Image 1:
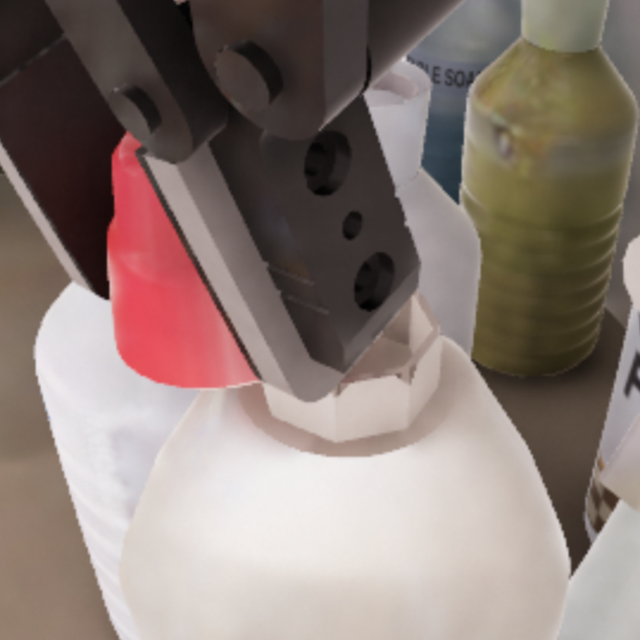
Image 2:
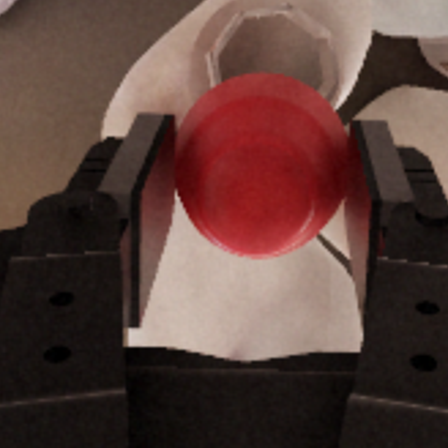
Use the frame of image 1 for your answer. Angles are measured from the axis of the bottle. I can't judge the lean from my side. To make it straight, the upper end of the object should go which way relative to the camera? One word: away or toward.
toward
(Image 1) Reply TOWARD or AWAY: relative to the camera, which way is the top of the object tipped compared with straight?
AWAY
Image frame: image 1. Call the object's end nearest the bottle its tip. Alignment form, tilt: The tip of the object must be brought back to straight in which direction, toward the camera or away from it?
The tip must be brought back 5° away from the camera.
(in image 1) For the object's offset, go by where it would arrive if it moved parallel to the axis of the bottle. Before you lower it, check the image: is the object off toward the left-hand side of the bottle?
Yes
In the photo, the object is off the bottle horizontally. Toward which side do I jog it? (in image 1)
The right side
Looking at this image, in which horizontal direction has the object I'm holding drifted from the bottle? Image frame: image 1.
To the left.
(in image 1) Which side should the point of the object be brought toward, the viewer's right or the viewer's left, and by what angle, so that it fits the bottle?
The viewer's left, 10°
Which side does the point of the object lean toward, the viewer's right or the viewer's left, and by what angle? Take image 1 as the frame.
The viewer's right, 10°
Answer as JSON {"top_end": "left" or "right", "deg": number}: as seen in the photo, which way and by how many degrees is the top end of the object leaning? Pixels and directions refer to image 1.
{"top_end": "left", "deg": 10}
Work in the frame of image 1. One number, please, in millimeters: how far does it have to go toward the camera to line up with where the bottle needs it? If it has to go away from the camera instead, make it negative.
-10 mm
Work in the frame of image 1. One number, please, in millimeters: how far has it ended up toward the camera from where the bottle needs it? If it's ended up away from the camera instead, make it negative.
+10 mm
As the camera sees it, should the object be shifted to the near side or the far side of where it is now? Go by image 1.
the far side
